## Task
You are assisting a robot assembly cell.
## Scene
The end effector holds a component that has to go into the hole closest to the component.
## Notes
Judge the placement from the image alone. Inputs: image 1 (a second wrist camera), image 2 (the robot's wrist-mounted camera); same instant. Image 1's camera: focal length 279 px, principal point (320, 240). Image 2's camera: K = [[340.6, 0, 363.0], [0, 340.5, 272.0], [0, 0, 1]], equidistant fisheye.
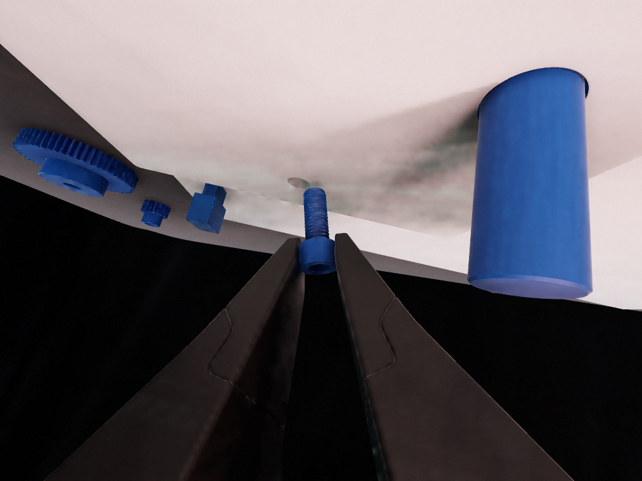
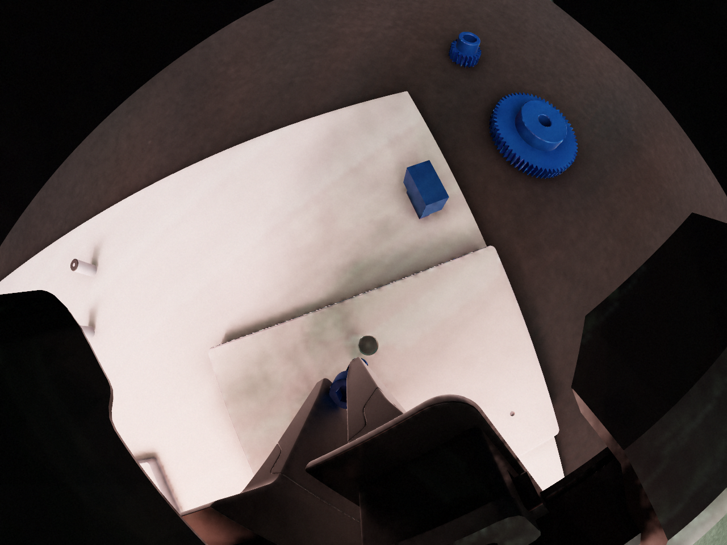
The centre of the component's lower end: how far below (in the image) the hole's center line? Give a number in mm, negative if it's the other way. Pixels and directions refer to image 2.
9
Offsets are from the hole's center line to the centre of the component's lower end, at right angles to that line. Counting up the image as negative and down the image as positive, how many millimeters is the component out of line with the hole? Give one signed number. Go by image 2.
+9 mm
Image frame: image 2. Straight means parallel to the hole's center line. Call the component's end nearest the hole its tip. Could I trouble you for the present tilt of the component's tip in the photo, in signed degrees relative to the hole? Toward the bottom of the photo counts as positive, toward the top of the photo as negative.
-17°
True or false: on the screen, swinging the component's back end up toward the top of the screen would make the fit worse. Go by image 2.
False
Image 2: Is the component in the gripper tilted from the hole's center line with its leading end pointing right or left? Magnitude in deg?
8° right
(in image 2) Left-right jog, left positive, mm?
-4 mm
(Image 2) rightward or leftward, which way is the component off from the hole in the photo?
leftward
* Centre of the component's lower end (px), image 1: (314, 194)
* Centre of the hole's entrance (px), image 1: (298, 183)
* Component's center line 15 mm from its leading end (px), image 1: (316, 231)
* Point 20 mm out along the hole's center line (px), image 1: (286, 232)
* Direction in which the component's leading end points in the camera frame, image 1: [-0.06, -0.90, 0.43]
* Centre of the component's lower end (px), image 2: (358, 365)
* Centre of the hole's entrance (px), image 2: (368, 345)
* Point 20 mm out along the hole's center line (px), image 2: (368, 346)
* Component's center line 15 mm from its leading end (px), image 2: (352, 379)
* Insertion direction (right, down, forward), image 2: [0.00, 0.19, 0.98]
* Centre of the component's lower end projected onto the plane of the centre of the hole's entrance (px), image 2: (359, 364)
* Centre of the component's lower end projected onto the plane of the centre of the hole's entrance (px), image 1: (317, 179)
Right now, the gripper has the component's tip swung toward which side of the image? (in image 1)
Left
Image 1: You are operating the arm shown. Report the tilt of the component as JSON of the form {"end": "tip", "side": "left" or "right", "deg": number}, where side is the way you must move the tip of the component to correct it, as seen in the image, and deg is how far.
{"end": "tip", "side": "right", "deg": 13}
